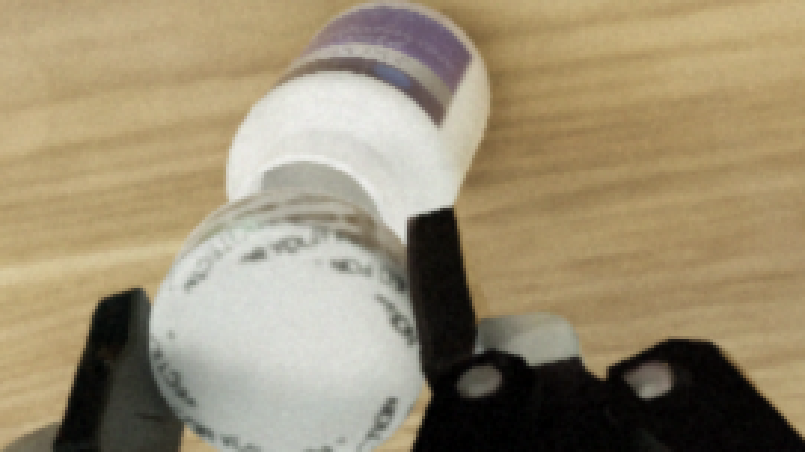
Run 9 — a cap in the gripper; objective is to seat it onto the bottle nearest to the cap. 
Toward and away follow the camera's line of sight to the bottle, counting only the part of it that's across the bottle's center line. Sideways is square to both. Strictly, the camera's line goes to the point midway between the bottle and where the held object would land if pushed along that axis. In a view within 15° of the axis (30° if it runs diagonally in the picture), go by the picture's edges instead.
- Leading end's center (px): (297, 304)
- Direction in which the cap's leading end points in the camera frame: [0.18, -0.37, 0.91]
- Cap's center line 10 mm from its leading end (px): (289, 332)
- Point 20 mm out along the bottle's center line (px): (281, 277)
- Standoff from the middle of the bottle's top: 47.0 mm
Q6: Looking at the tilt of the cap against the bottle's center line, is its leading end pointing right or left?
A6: Left
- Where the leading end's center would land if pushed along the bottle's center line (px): (362, 187)
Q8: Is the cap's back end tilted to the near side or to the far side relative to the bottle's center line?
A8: Near side
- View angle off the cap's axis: 26°
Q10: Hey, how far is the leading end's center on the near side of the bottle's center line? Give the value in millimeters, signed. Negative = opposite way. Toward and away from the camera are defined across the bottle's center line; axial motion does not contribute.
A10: 13.2
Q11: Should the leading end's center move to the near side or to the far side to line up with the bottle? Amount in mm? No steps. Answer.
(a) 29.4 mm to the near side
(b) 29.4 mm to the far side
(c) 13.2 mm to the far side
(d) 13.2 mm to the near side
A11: c
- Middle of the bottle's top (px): (310, 230)
